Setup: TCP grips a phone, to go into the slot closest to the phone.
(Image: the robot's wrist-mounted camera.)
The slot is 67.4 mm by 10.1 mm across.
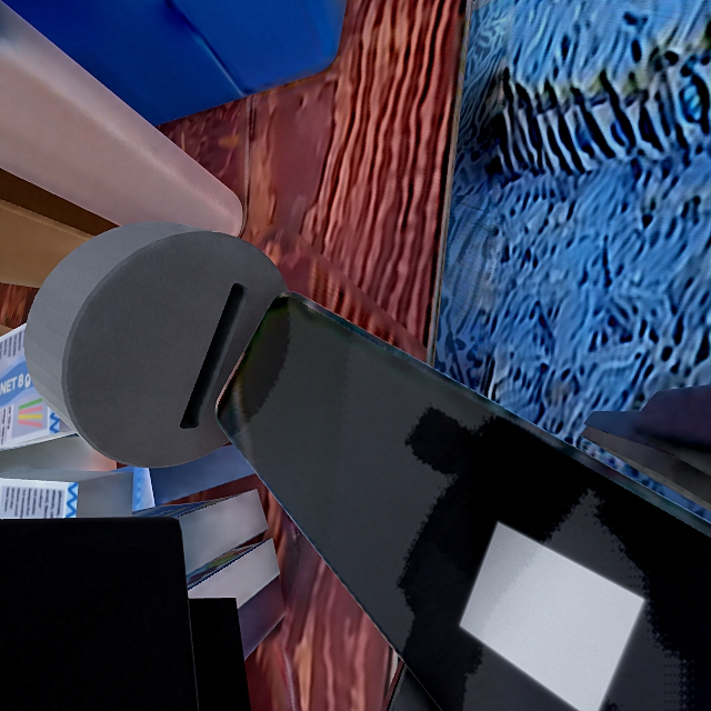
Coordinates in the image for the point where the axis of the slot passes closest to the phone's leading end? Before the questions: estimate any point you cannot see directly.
(240, 369)
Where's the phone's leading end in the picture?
(249, 351)
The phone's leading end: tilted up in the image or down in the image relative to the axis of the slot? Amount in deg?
Up, 13 deg
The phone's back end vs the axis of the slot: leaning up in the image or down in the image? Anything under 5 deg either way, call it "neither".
Down
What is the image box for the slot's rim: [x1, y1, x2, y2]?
[178, 281, 250, 429]
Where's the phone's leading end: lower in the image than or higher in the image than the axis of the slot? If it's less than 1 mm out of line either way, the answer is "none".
Higher
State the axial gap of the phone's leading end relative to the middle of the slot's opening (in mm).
16 mm
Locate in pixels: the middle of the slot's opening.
(215, 356)
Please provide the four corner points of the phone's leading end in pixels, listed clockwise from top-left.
(273, 292), (287, 298), (227, 404), (211, 405)
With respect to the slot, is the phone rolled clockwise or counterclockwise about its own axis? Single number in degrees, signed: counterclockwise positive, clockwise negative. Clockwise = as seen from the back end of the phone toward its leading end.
3
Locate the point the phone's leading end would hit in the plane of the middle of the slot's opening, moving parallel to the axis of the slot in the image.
(224, 340)
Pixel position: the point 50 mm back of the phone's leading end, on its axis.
(334, 424)
